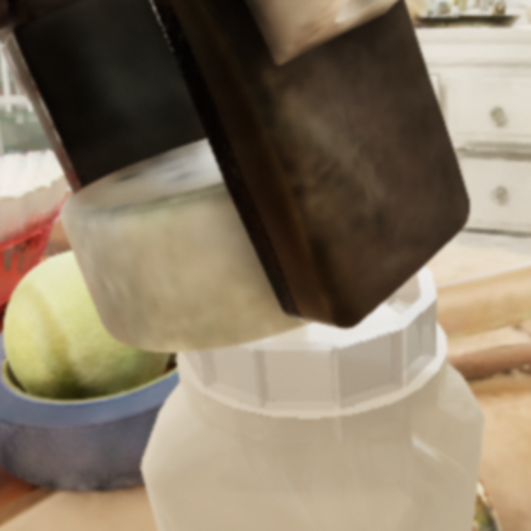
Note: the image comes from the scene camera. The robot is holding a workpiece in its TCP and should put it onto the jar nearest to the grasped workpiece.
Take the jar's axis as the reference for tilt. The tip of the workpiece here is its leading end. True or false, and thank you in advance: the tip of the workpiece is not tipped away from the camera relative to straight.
True
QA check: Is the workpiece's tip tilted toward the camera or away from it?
The tip is tilted 3° toward the camera.
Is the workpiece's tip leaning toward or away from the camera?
It's leaning toward the camera.
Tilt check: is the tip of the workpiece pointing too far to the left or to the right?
right
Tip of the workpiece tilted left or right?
Right
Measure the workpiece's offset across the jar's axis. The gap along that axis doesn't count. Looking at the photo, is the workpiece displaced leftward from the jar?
Yes
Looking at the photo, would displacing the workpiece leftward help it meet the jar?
No
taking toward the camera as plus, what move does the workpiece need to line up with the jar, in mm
-7 mm
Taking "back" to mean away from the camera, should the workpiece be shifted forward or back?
back
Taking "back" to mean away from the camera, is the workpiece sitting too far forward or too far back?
too far forward
